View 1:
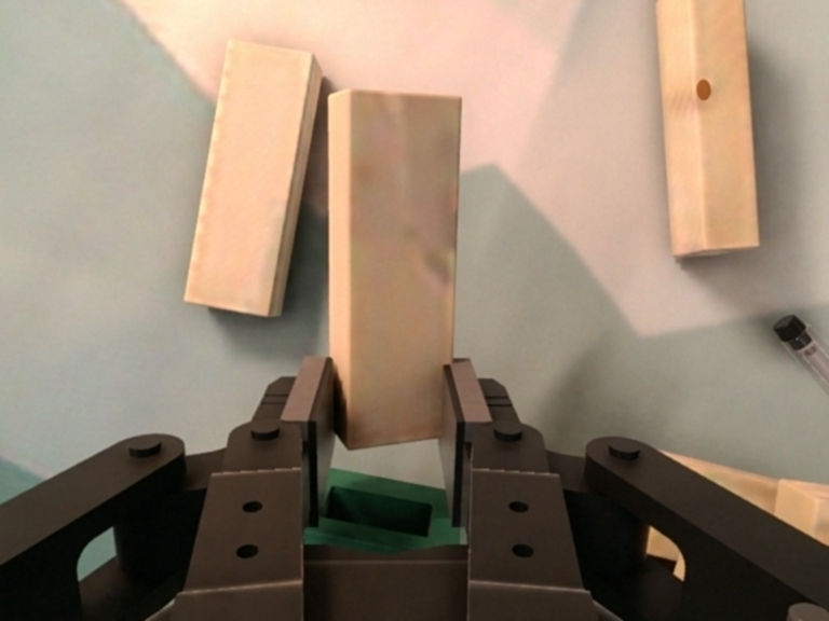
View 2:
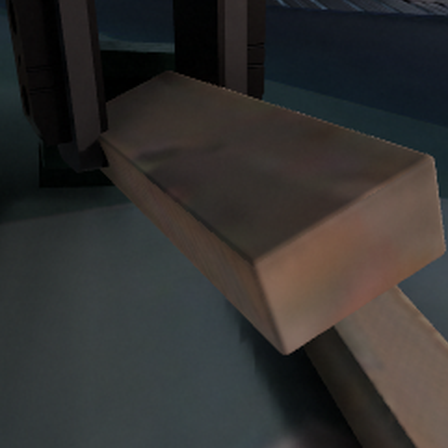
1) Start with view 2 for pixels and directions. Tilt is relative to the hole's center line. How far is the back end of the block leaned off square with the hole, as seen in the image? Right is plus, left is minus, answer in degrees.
8°
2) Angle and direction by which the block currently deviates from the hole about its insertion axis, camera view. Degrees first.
27° counterclockwise
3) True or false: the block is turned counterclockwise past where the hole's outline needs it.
True
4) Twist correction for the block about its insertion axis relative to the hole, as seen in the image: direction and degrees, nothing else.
clockwise 27°
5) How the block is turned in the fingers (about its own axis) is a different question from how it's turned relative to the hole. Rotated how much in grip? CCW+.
+20°
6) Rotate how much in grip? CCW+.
-20°
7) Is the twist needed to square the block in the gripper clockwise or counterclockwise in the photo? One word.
clockwise
